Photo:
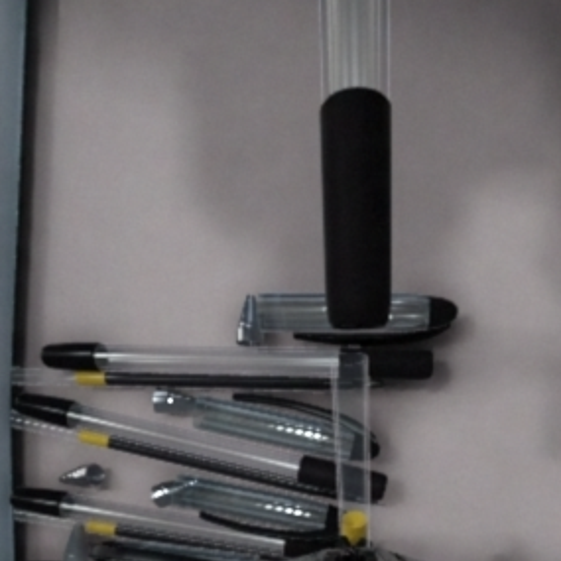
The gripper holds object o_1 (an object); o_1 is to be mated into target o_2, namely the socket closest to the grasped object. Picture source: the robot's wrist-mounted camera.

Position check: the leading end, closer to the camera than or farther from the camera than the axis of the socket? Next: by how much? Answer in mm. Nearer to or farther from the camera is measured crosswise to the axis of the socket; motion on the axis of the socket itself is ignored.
Hard to tell from this view: somewhere between 8.0 mm closer and 14.0 mm farther. A closer look or another angle would help.
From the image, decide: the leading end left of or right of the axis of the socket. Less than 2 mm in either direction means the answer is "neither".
neither
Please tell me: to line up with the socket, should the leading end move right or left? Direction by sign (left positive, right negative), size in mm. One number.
-1.5
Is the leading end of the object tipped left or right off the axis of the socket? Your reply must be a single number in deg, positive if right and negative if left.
0
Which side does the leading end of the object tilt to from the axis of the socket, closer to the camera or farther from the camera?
closer
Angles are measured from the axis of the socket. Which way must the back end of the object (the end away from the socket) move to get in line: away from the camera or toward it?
Toward it
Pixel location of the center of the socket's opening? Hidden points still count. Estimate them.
[358, 326]
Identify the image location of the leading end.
[349, 358]
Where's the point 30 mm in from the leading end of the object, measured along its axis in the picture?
[354, 515]
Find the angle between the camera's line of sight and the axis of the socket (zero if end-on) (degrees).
87°
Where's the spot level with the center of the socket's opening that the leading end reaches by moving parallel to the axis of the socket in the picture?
[348, 326]
